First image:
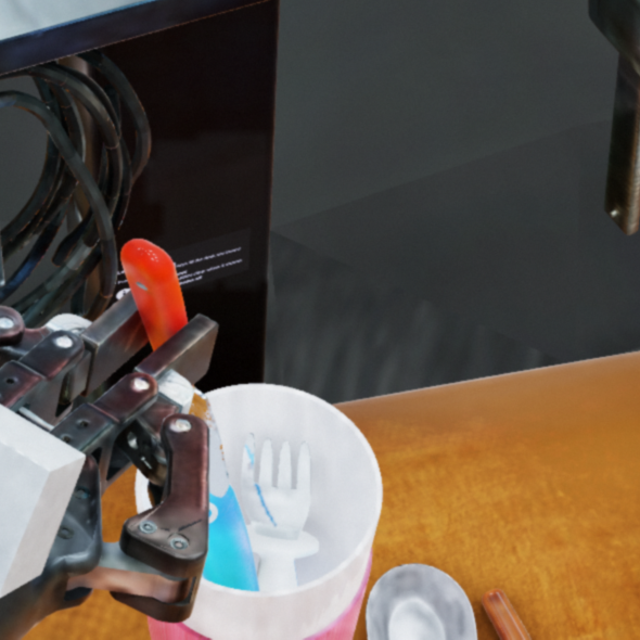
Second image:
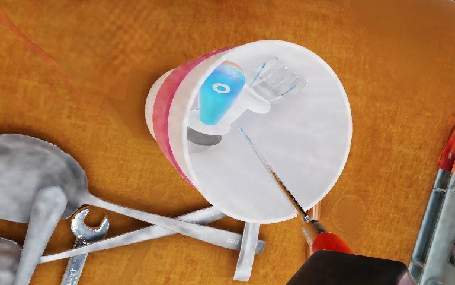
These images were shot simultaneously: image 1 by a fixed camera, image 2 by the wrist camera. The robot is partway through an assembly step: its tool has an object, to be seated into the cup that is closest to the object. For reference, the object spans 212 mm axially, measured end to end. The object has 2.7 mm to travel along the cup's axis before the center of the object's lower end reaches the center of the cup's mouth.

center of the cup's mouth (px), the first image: [259, 487]
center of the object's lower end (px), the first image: [215, 495]
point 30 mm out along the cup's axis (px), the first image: [260, 443]
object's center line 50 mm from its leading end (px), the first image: [200, 445]
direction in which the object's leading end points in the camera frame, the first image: [0.10, 0.42, 0.90]
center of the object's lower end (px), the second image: [242, 131]
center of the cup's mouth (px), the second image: [271, 133]
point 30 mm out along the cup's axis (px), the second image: [299, 140]
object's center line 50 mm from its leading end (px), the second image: [264, 162]
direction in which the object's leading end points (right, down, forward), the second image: [-0.14, -0.25, 0.96]
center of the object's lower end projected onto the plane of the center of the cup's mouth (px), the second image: [240, 130]
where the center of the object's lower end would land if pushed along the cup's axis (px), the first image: [215, 498]

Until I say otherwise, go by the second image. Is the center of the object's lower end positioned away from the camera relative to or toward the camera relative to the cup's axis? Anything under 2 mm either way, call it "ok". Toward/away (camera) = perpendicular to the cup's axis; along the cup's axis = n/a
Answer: toward

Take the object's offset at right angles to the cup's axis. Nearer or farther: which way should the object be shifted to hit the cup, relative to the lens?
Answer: Farther

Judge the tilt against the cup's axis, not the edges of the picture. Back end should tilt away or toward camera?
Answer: away

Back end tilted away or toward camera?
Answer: toward
